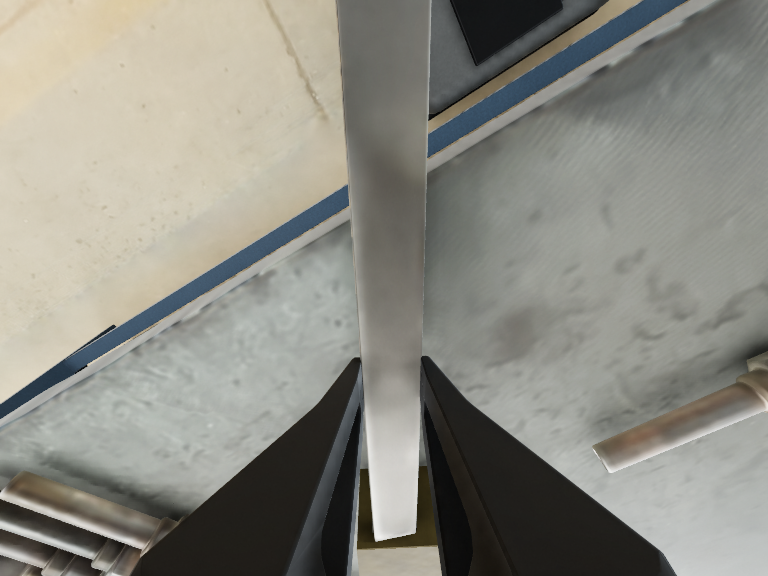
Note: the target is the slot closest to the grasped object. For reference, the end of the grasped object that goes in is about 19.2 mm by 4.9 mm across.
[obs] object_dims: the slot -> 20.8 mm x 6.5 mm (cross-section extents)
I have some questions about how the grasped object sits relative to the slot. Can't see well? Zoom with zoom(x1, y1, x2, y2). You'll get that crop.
zoom(290, 406, 460, 576)
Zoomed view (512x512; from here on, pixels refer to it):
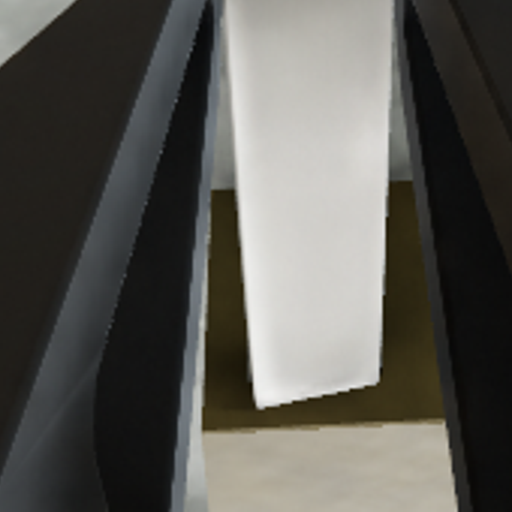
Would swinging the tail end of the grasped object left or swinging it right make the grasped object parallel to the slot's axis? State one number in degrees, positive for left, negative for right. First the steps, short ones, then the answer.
Leading end at [315, 380]
50 mm back along its center line: [309, 152]
If it were straight, that would be at [311, 155]
The difference has a component of 1.6 px left
At about 7.63 px/mm, that's 1.6 / 7.63 = 0.2 mm
Its tail end leans asin(0.2 / 50) = 0° that way
Answer: 0
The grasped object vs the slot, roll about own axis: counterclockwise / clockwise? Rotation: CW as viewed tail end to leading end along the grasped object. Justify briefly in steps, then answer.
Across its leading end, its midline runs from [253, 393] to [375, 367]
Matched to the slot, that would run from [252, 383] to [377, 377]
So it's rolled about 8° counterclockwise
Answer: counterclockwise
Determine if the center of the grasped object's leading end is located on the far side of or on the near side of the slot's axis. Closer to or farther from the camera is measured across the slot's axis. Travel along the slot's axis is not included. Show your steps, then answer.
Leading end at [315, 380], slot at [314, 355]
Gap along the axis ≈ 0.0 mm
Pushed straight in, it lands at [315, 380]
Its miss has a component of 24.6 px to the near side
Scale that way ≈ 7.12 px/mm
Offset = 24.6 / 7.12 = 3.5 mm
Answer: near side
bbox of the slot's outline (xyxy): [247, 330, 383, 382]
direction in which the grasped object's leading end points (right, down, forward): [0.03, 0.91, 0.41]
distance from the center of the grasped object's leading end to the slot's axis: 3.5 mm
